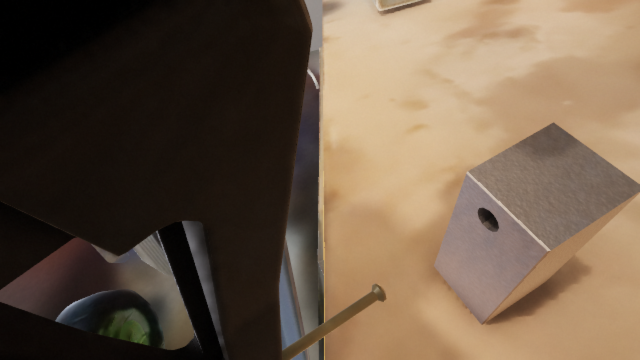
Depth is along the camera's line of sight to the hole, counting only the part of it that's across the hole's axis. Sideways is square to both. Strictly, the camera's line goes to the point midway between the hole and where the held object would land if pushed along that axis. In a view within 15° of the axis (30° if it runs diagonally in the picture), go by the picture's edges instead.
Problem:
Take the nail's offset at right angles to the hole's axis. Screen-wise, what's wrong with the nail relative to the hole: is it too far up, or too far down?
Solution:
It's too far down on the screen.
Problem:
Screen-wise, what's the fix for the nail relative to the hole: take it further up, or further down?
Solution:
Take it further up on the screen.
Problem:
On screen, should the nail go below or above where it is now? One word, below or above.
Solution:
above
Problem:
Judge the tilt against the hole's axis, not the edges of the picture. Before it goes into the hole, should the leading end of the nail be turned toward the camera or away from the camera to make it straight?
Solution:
toward
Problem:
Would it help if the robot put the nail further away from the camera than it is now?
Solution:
No
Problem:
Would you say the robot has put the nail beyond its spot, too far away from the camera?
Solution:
Yes
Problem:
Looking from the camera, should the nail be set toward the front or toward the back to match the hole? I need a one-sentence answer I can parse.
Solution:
It should be set toward the front.
